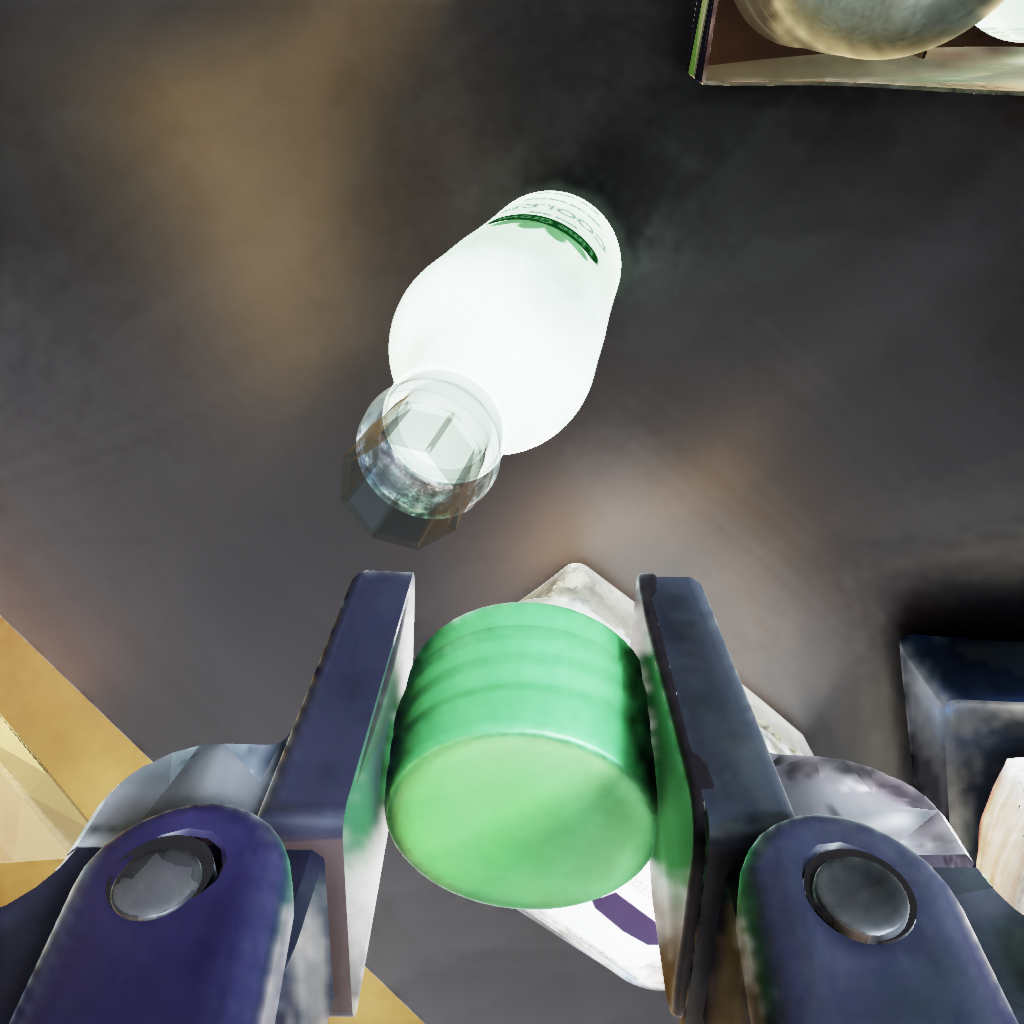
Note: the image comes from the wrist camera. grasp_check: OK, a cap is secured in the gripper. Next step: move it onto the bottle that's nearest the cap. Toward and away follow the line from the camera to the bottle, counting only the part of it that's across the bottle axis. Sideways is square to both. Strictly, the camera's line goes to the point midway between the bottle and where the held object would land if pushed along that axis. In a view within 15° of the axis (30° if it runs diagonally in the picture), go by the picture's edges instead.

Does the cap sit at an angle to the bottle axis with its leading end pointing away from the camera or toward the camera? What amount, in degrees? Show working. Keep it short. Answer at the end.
Leading end at (529, 691)
10 mm back along its center line: (524, 763)
If it were straight, that would be at (511, 762)
The difference has a component of 3.6 px toward the camera
At about 7.28 px/mm, that's 3.6 / 7.28 = 0.5 mm
Its rear end leans asin(0.5 / 10) = 3° that way, so its leading end points away from the camera
=> away, 3°

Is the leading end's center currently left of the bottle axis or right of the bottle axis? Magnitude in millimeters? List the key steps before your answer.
Leading end at (529, 691), bottle at (399, 494)
Gap along the axis ≈ 42.7 mm
Pushed straight on, it lands at (578, 500)
Its miss has a component of 164.2 px right
Scale that way ≈ 6.39 px/mm
Offset = 164.2 / 6.39 = 25.7 mm
=> right, 25.7 mm

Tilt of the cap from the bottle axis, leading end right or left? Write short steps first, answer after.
Leading end at (529, 691)
10 mm back along its center line: (524, 763)
If it were straight, that would be at (511, 762)
The difference has a component of 12.3 px right
At about 10.3 px/mm, that's 12.3 / 10.3 = 1.2 mm
Its rear end leans asin(1.2 / 10) = 7° that way, so its leading end points left
=> left

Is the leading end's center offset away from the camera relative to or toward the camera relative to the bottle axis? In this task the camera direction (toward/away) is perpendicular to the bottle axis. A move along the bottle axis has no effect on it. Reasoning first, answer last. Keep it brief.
Leading end at (529, 691), bottle at (399, 494)
Gap along the axis ≈ 42.7 mm
Pushed straight on, it lands at (578, 500)
Its miss has a component of 69.1 px toward the camera
Scale that way ≈ 5.42 px/mm
Offset = 69.1 / 5.42 = 12.7 mm
=> toward
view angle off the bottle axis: 35°
